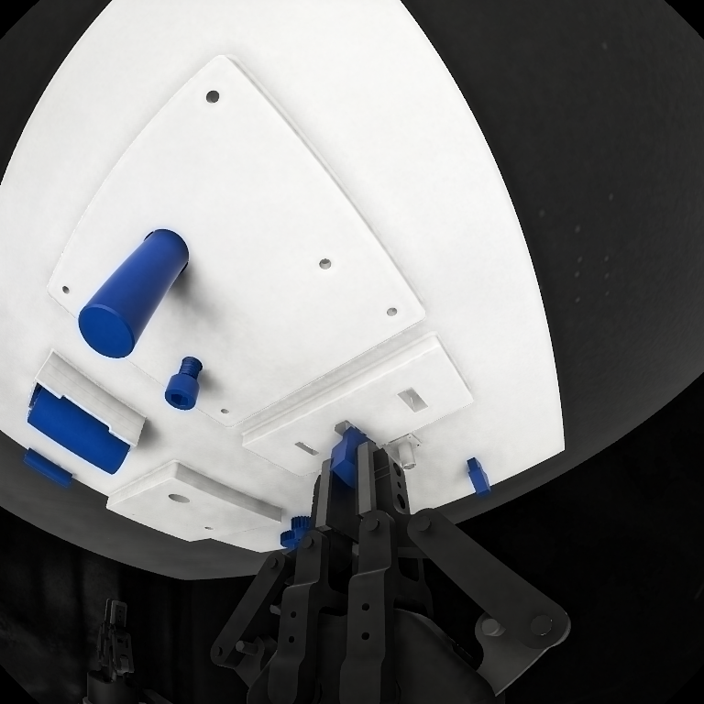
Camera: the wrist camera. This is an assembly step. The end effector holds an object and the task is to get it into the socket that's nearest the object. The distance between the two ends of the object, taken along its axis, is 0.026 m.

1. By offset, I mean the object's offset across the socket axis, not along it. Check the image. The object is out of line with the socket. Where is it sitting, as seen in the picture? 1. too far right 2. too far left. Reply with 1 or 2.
1
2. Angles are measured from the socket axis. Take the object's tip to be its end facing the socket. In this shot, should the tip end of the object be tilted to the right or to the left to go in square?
It should be tilted to the left.
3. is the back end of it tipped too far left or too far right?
left
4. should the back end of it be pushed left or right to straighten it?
right
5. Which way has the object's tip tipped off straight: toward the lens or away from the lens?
Away from the lens, by 18°.
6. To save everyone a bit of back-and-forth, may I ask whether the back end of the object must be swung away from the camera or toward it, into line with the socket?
Away
